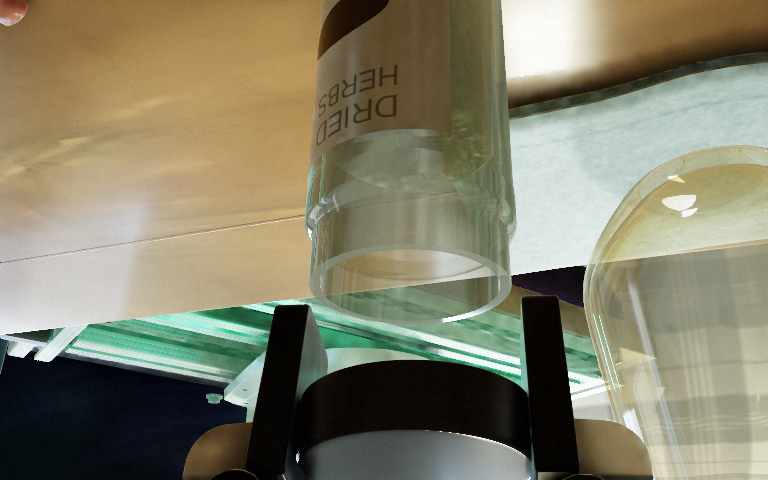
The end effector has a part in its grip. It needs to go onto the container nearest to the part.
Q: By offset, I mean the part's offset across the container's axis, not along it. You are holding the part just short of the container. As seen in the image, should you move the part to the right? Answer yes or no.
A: No
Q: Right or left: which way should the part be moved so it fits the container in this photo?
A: left
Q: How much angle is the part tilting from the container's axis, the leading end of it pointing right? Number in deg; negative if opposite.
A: 0
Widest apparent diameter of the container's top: 201 px
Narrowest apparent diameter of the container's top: 79 px
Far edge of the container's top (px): (409, 324)
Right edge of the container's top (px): (511, 289)
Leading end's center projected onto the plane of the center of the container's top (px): (416, 310)
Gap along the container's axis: 20 mm
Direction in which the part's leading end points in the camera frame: [0.03, -0.82, 0.57]
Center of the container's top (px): (409, 288)
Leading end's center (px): (415, 408)
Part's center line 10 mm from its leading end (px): (415, 460)
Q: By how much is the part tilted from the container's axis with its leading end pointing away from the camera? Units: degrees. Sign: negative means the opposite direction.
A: 8
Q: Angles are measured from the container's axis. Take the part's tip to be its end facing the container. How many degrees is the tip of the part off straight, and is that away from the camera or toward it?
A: 8°, away from the camera
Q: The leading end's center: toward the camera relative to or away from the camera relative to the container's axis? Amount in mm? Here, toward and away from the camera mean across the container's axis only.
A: Away, 11 mm
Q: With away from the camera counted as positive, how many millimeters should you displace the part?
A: -11 mm
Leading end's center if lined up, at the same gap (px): (408, 392)
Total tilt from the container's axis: 8°
